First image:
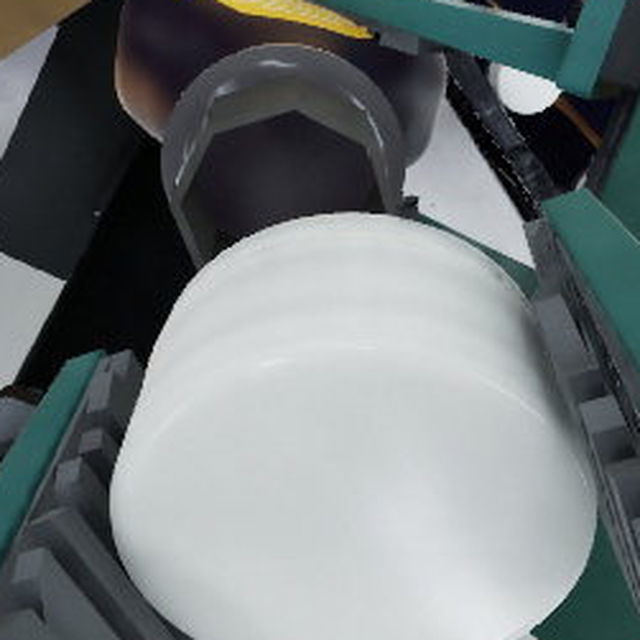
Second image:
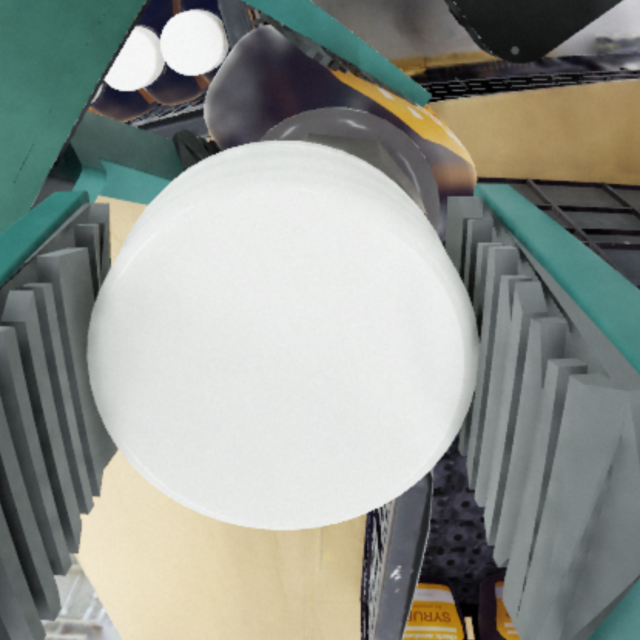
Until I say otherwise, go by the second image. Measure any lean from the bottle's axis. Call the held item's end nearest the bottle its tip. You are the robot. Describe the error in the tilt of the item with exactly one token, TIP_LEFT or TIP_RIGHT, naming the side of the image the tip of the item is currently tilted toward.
TIP_LEFT
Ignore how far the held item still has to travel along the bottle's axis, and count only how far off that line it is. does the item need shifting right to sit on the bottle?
yes
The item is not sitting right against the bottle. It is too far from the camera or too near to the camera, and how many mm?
Too near to the camera, by 4 mm.
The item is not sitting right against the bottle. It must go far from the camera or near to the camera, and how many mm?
Far from the camera, by 4 mm.
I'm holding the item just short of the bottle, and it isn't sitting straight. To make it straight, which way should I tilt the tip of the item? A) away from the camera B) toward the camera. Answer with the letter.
B
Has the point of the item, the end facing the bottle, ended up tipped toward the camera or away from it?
Away from it
